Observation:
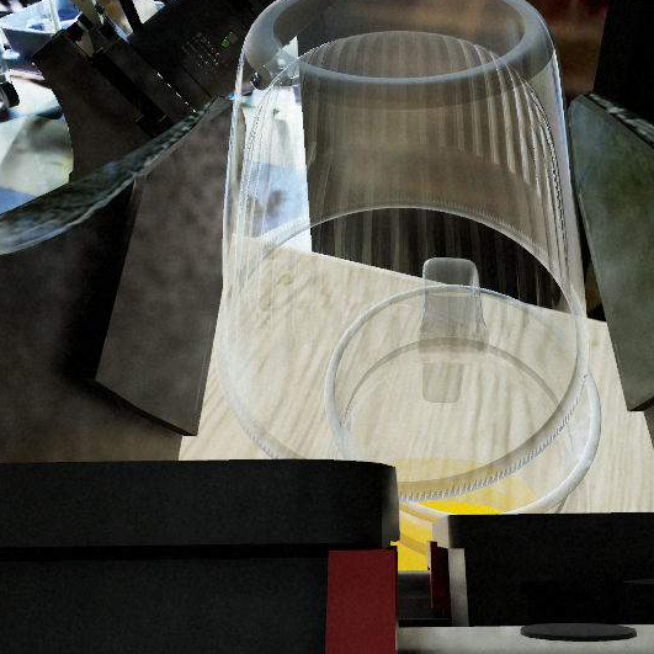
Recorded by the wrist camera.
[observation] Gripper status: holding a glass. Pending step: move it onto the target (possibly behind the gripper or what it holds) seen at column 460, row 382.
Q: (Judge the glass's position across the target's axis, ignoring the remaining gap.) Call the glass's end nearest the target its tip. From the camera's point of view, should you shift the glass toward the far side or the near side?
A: The far side
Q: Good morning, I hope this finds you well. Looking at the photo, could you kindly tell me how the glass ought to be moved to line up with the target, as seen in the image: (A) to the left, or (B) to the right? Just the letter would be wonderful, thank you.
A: B
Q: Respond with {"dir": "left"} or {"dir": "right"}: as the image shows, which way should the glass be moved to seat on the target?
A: {"dir": "right"}
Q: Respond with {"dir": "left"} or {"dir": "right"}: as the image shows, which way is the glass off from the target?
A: {"dir": "left"}
